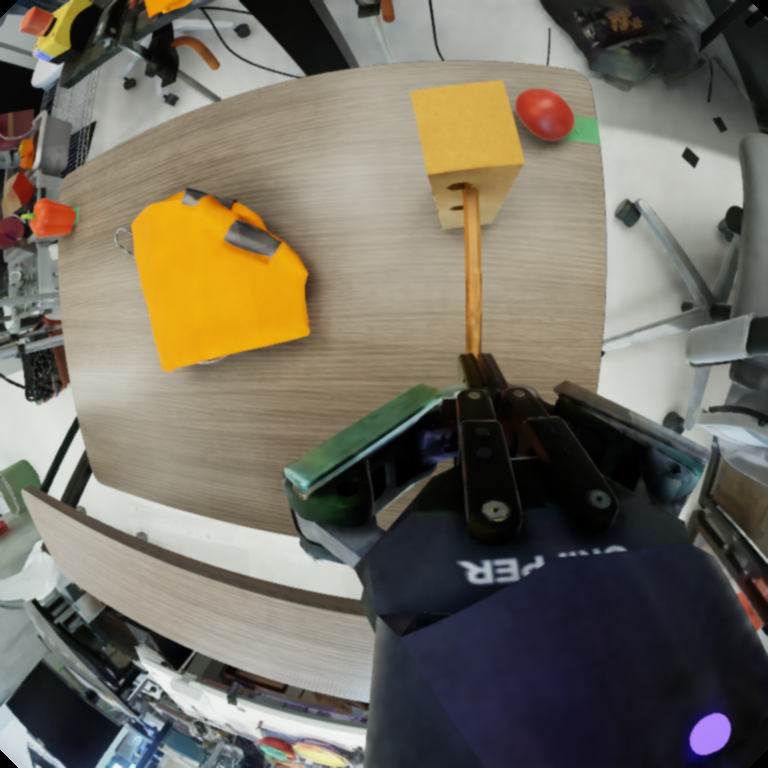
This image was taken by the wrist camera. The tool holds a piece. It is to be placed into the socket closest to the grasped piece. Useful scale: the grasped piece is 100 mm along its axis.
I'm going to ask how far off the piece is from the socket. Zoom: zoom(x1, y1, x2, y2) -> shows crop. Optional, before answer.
zoom(420, 140, 530, 250)
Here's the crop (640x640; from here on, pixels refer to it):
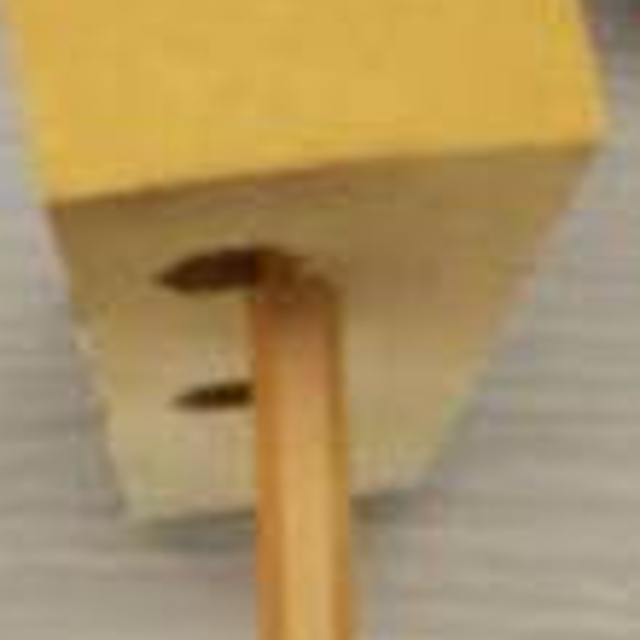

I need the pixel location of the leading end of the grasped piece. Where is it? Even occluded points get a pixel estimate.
[292, 281]

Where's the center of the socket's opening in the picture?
[230, 270]

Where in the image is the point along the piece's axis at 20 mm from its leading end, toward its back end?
[304, 526]

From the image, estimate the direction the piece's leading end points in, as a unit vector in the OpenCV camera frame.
[-0.04, -0.96, -0.28]

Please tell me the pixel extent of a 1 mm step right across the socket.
13.0

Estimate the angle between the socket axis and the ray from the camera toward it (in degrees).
75°

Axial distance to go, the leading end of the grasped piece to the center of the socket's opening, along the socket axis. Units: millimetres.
0.5 mm

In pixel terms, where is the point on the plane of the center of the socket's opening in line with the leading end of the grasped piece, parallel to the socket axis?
[291, 276]

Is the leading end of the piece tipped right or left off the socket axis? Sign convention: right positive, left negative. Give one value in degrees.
7

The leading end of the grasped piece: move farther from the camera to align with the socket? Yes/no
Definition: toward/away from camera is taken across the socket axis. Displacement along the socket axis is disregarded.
no

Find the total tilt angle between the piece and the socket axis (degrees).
7°
